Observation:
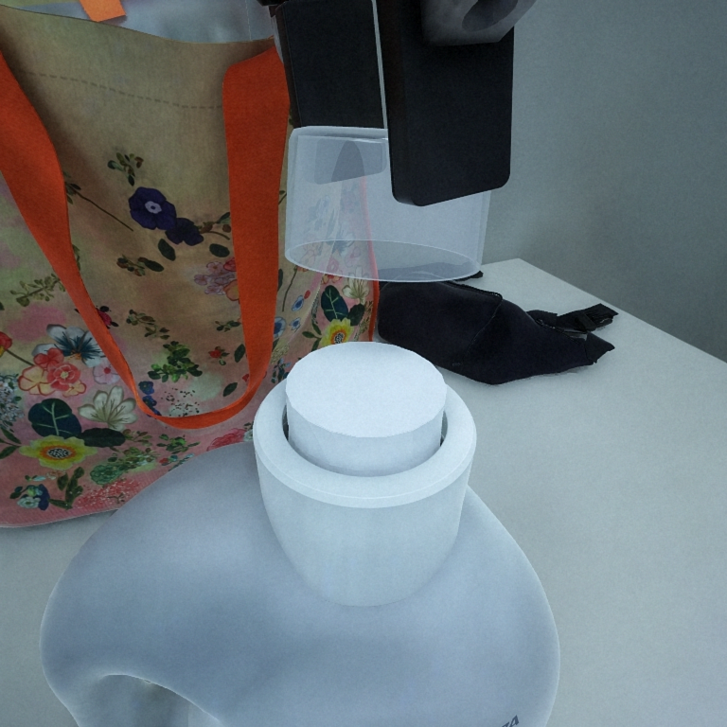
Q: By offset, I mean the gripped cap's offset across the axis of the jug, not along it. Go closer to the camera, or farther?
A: Closer.

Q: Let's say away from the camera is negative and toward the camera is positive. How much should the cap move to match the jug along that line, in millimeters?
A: +12.1 mm

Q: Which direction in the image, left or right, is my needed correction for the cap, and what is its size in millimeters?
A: Left, 2.2 mm

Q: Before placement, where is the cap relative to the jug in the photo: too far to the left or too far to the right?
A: It's too far to the right.

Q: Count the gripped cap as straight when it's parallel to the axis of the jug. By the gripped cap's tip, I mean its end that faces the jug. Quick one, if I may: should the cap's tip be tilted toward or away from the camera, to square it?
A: Away
